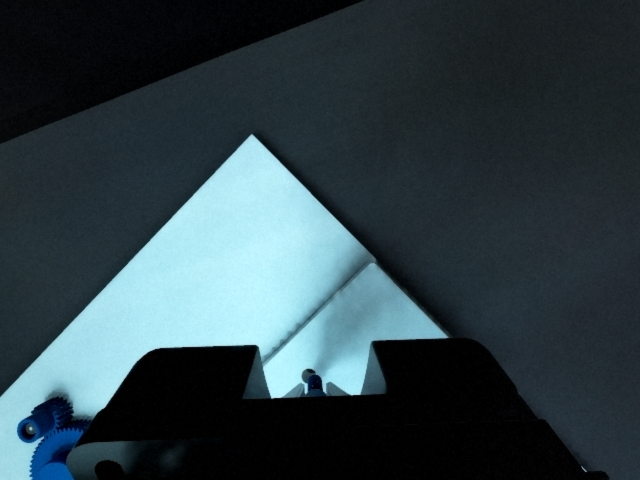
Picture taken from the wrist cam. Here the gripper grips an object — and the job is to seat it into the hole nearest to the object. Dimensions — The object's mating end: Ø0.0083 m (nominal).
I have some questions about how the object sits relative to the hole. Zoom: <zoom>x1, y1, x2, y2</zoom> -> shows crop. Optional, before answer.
<zoom>270, 330, 370, 430</zoom>
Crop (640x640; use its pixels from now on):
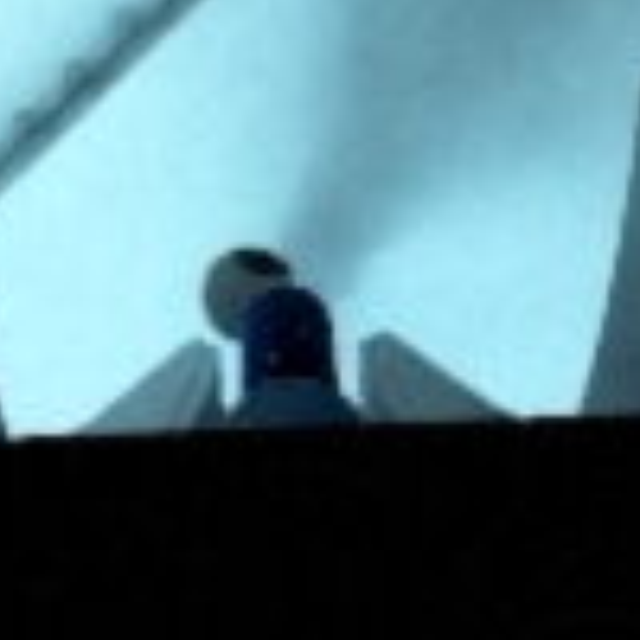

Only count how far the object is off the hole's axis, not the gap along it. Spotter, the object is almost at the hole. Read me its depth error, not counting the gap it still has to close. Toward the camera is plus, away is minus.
+1 mm

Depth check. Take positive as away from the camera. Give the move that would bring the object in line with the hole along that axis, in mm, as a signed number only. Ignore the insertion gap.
+1
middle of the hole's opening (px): [250, 296]
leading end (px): [285, 329]
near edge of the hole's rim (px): [262, 249]
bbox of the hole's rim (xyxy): [202, 247, 298, 344]
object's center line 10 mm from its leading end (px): [288, 386]
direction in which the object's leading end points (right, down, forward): [-0.04, -0.01, 1.00]
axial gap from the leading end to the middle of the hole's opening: 7 mm
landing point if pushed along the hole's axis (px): [294, 295]
